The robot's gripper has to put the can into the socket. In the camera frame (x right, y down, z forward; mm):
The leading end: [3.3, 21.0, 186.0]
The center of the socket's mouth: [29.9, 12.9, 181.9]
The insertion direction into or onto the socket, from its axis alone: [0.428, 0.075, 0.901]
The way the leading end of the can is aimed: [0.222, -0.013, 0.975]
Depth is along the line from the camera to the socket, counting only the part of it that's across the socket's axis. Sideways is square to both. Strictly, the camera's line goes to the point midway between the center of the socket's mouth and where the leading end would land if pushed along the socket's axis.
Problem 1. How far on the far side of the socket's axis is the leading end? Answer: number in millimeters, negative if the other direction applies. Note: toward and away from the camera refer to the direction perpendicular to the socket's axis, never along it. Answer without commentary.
26.3

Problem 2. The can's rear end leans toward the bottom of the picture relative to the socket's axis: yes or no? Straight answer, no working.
yes

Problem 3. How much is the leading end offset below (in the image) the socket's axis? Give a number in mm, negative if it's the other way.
7.0

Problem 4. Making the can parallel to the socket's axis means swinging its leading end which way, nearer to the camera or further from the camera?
nearer
